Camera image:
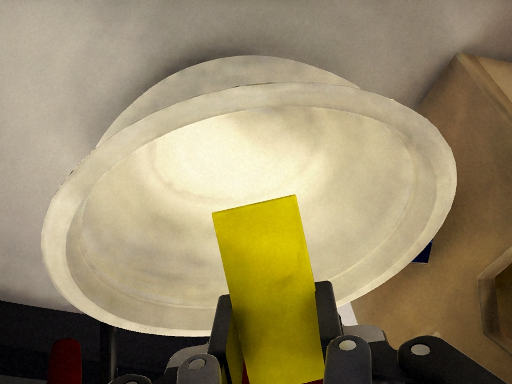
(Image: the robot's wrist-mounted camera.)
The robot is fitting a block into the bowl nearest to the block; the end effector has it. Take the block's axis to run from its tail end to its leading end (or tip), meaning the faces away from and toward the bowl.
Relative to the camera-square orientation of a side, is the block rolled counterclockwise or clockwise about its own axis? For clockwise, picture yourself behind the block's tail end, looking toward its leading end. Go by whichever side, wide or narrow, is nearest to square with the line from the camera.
clockwise
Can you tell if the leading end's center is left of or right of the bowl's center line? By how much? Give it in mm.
right, 1.2 mm
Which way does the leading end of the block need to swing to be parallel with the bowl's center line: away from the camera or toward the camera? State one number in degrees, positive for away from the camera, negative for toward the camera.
-25
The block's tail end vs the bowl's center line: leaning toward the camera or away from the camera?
toward
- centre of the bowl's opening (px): (258, 247)
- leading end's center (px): (268, 274)
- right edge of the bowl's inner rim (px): (432, 204)
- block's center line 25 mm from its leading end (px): (279, 318)
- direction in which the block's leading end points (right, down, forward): [-0.13, -0.42, 0.90]
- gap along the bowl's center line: 12.9 mm
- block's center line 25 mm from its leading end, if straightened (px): (283, 338)
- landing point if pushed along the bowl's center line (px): (260, 245)
